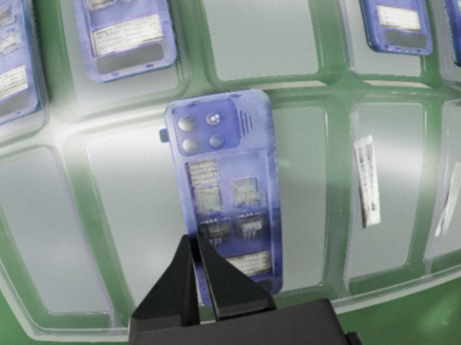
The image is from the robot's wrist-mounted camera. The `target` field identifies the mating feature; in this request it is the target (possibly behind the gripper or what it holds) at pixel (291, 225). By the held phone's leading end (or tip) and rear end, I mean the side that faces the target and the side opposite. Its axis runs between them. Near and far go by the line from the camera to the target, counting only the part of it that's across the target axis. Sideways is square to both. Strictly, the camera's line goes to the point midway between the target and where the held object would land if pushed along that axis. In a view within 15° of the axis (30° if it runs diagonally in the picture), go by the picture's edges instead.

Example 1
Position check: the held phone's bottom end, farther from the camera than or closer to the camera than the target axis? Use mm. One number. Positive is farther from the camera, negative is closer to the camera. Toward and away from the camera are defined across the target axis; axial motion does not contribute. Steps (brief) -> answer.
Leading end at [226, 205], target at [291, 225]
Gap along the axis ≈ 2.1 mm
Pushed straight in, it lands at [225, 204]
Its miss has a component of 48.0 px closer to the camera
Scale that way ≈ 1.46 px/mm
Offset = 48.0 / 1.46 = 32.9 mm
=> -32.9
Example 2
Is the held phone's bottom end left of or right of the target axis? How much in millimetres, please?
31.0 mm left
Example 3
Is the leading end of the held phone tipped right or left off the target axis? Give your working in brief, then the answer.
Leading end at [226, 205]
10 mm back along its center line: [228, 211]
If it were straight, that would be at [227, 212]
The difference has a component of 1.0 px right
At about 1.78 px/mm, that's 1.0 / 1.78 = 0.6 mm
Its rear end leans asin(0.6 / 10) = 3° that way, so its leading end points left
=> left
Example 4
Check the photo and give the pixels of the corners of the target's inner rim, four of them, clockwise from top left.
[208, 105], [348, 93], [338, 305], [237, 324]
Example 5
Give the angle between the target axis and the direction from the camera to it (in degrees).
31
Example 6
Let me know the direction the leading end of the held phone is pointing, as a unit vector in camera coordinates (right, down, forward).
[-0.03, -0.40, 0.92]
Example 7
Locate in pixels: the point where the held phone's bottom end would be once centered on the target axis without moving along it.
[292, 226]
